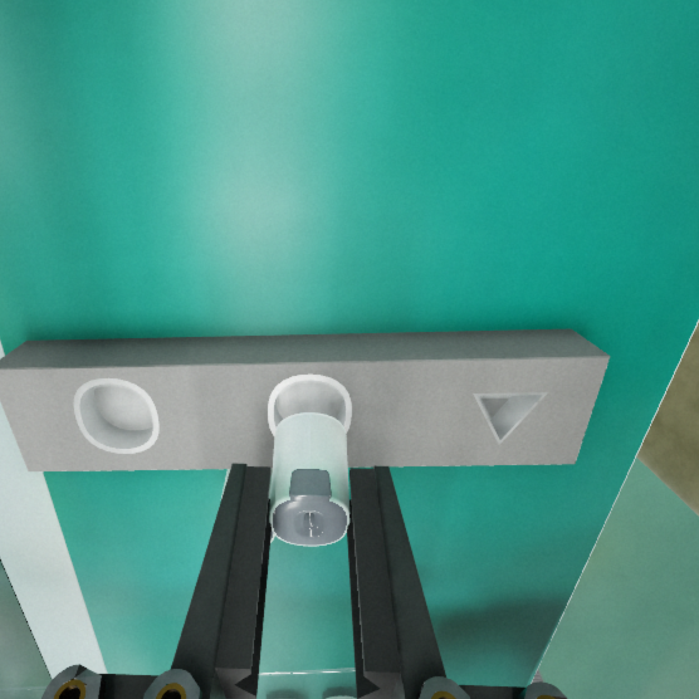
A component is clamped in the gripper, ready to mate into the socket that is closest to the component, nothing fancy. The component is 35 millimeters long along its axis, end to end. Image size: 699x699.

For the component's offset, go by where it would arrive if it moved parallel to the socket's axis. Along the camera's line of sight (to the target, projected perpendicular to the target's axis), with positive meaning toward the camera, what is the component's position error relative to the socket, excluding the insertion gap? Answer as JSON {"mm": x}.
{"mm": -5}

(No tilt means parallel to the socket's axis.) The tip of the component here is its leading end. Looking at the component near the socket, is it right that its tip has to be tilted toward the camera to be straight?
No
